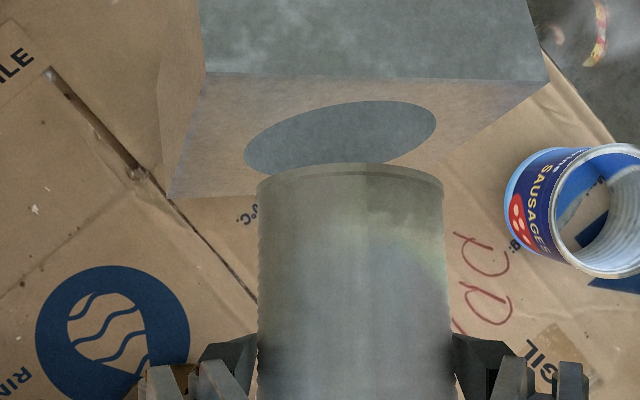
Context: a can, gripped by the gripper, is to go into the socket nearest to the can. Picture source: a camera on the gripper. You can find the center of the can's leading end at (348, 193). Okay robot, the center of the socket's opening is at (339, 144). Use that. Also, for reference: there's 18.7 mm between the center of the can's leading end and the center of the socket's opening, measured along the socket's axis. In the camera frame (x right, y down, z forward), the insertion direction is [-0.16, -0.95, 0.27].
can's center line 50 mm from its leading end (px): (350, 319)
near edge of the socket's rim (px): (332, 104)

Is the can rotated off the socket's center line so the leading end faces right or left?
right

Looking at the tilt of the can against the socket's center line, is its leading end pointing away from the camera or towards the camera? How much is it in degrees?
away, 1 degree

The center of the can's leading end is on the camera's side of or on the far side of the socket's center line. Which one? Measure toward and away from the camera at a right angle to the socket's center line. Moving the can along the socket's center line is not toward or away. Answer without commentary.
far side
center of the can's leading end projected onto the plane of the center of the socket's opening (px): (340, 150)
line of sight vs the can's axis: 73 degrees
